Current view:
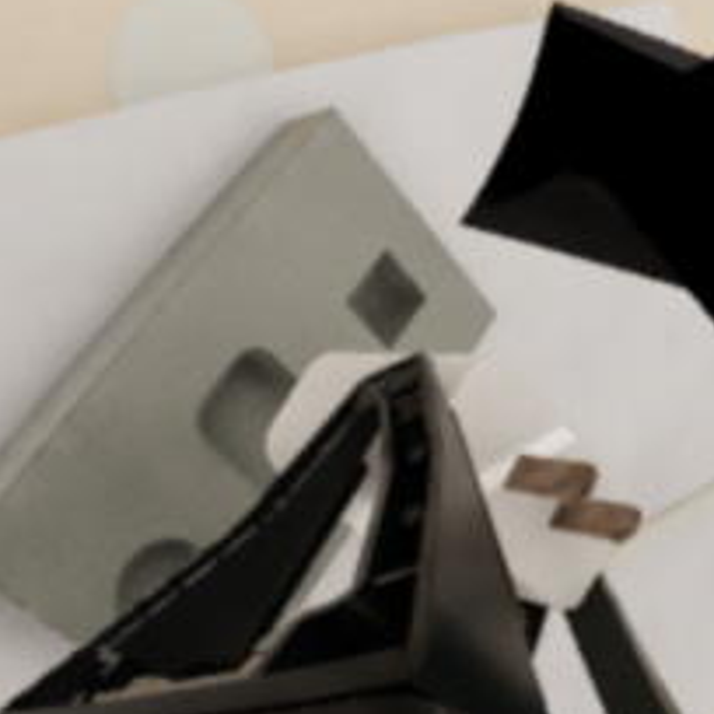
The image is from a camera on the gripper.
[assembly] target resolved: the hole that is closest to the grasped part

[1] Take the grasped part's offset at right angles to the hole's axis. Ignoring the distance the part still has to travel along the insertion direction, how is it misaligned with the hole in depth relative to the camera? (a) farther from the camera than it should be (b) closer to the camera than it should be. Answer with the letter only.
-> b
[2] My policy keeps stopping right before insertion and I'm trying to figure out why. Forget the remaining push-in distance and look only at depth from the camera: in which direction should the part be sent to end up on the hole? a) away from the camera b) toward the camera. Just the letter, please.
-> a
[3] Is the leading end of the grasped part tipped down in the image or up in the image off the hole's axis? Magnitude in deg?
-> down, 1°
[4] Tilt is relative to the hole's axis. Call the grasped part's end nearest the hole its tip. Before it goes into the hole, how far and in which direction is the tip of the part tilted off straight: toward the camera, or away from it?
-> 3° away from the camera
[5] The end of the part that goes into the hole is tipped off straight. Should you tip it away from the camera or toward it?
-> toward
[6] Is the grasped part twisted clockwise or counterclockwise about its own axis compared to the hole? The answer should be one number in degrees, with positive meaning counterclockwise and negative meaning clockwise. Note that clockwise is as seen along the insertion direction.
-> +5
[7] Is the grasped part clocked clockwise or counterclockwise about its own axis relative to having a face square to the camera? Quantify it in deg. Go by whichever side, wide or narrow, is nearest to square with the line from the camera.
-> clockwise, 23°
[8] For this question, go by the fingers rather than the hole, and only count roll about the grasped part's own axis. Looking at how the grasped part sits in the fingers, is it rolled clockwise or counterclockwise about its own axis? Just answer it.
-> counterclockwise
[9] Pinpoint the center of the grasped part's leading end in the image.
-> (366, 460)
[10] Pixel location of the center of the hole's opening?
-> (283, 440)
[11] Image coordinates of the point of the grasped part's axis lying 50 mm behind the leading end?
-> (540, 492)
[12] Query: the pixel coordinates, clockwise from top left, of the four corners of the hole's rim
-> (254, 334), (371, 453), (312, 537), (184, 422)
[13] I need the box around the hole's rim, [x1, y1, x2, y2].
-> [184, 334, 371, 537]
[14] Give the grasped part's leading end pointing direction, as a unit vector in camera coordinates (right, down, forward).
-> [-0.57, 0.07, 0.81]
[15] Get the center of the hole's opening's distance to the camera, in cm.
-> 22.5 cm
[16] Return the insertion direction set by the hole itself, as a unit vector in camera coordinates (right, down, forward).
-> [-0.60, 0.04, 0.80]
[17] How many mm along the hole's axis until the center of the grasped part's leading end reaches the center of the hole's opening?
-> 45.7 mm
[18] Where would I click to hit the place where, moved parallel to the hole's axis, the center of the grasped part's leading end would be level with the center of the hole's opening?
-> (257, 433)
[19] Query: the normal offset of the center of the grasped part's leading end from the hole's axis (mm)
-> 7.8 mm
